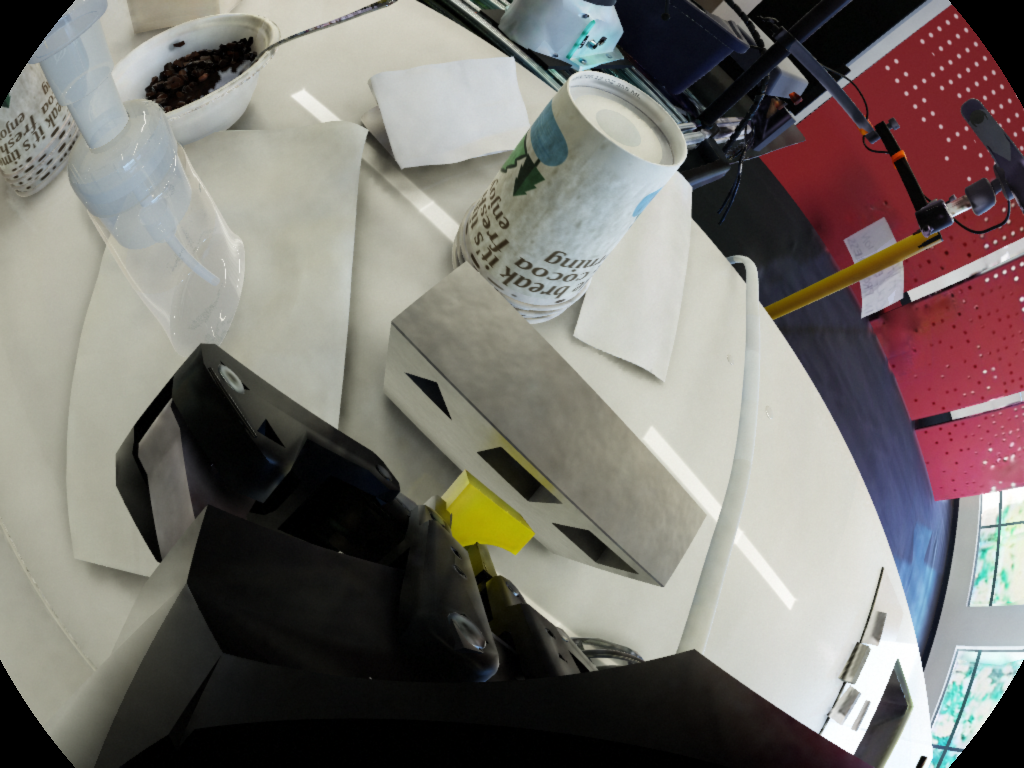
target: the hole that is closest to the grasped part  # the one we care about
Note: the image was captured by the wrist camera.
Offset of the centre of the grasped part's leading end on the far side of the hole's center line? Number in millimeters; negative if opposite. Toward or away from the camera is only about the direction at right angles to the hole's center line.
2.0
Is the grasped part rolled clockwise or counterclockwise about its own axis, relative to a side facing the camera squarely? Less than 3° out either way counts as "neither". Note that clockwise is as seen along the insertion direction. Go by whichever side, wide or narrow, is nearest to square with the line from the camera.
clockwise
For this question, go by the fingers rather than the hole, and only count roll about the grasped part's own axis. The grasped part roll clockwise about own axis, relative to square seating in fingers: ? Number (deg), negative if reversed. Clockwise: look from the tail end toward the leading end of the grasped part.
-1
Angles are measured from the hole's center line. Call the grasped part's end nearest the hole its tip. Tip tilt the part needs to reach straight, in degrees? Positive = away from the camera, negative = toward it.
+16°
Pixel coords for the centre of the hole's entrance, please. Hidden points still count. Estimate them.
[516, 476]
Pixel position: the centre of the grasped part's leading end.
[498, 498]
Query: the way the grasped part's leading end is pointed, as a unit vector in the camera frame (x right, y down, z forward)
[0.65, -0.75, 0.14]
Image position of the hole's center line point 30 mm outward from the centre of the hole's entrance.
[463, 537]
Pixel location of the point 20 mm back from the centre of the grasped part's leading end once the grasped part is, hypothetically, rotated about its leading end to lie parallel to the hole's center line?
[462, 538]
